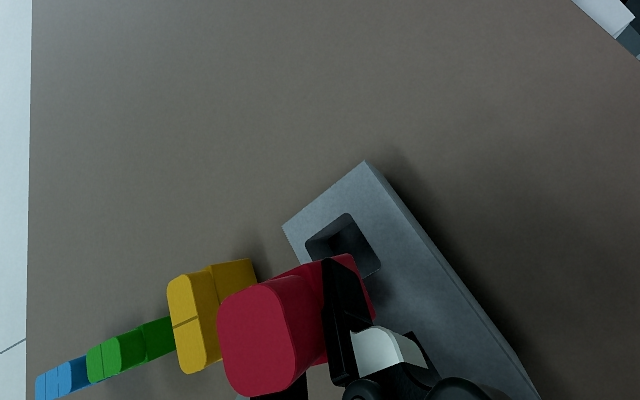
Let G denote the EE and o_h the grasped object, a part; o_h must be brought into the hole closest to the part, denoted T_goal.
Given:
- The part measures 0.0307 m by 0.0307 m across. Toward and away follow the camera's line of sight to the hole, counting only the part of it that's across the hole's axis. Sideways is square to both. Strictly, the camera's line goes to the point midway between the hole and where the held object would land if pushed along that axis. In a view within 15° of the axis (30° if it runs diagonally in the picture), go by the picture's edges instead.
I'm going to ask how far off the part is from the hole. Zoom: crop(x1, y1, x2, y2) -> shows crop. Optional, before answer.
crop(240, 100, 540, 400)
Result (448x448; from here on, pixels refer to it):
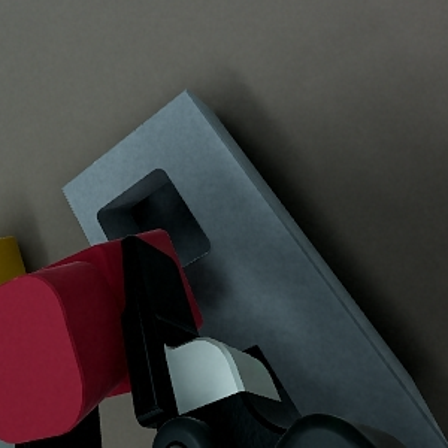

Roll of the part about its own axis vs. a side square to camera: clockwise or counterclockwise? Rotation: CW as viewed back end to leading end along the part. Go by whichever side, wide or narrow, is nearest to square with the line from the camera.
clockwise

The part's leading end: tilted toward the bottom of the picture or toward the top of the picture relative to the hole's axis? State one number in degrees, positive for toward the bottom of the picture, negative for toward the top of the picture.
1

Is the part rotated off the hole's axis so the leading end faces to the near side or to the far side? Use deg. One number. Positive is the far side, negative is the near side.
0

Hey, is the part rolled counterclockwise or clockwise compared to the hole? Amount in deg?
clockwise, 9 degrees

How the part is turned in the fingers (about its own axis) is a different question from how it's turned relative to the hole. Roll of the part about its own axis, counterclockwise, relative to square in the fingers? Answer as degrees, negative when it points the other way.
-8
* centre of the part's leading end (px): [143, 289]
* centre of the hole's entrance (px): [148, 229]
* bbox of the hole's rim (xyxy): [93, 164, 214, 294]
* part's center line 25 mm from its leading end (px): [102, 312]
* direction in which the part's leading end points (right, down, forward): [0.47, 0.12, 0.87]
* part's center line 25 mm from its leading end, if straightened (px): [103, 314]
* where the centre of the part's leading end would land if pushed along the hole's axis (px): [155, 282]
